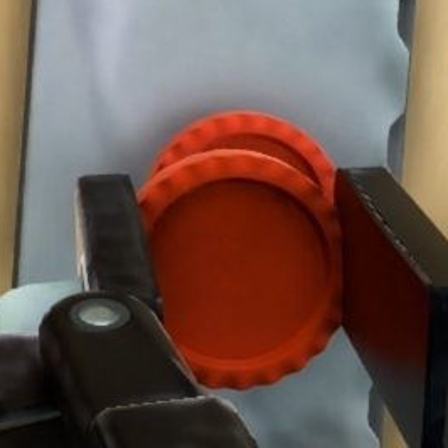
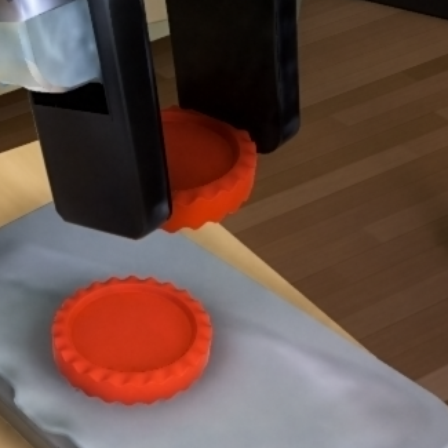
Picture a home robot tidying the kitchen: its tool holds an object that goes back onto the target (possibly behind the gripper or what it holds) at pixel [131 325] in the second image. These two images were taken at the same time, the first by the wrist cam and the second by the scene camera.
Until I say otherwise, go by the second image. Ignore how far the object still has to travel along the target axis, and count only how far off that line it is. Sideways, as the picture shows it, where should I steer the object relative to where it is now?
Further left
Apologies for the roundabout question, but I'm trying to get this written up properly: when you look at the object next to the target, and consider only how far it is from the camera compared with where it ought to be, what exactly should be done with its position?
Move it closer to the camera
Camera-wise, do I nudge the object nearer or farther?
nearer
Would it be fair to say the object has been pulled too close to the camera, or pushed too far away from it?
pushed
